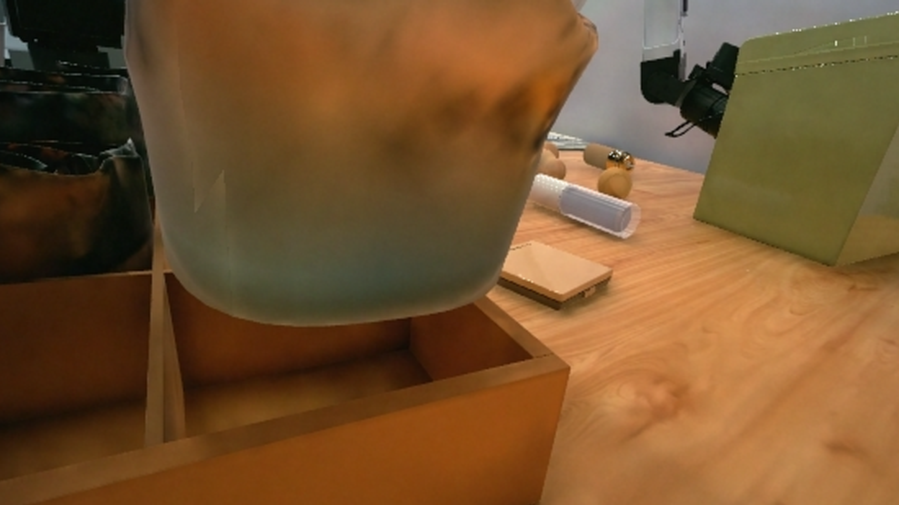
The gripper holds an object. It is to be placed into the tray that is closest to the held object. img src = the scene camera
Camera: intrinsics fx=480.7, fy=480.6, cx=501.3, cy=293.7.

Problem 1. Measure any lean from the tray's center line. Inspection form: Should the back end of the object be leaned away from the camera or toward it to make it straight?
The back end should be leaned 16° away from the camera.

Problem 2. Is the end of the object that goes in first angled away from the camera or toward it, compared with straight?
away

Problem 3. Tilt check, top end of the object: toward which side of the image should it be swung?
Left
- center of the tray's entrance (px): (337, 313)
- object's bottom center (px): (338, 217)
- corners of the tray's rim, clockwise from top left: (162, 271), (416, 252), (535, 360), (161, 447)
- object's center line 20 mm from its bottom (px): (345, 146)
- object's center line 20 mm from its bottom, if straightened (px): (338, 138)
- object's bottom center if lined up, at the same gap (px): (336, 217)
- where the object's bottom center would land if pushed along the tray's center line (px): (338, 313)
